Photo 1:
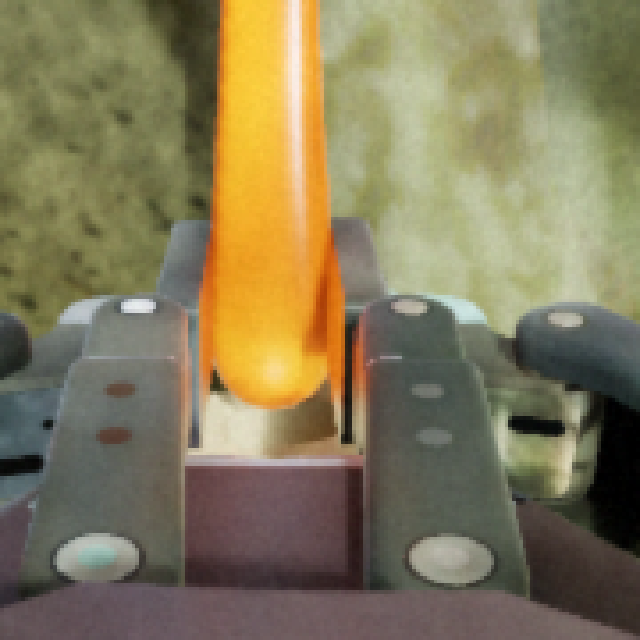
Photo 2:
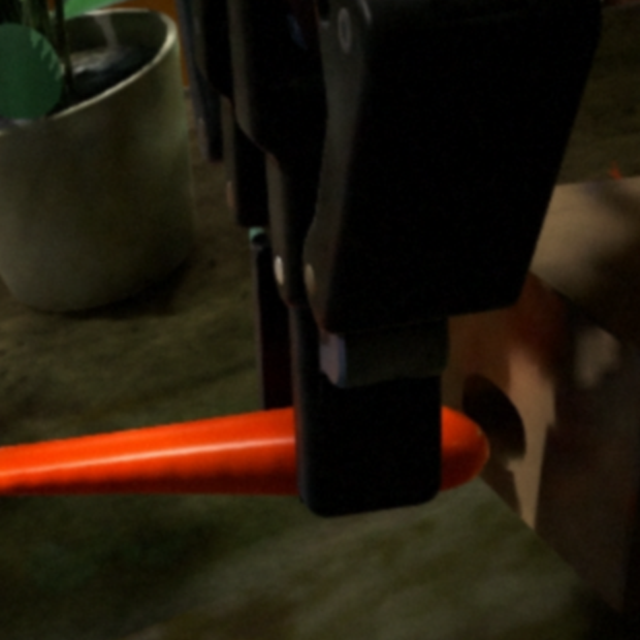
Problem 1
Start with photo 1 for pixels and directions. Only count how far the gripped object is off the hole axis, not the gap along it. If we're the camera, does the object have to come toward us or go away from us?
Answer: toward us

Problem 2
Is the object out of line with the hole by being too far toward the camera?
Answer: No

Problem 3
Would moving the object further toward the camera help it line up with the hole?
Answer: Yes

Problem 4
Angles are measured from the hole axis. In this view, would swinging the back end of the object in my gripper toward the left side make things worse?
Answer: No

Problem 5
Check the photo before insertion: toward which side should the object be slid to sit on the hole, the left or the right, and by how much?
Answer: The right, 1.4 mm

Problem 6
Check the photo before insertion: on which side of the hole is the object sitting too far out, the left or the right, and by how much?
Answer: The left, 1.4 mm

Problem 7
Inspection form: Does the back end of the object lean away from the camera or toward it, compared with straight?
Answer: The back end leans 2.1° toward the camera.
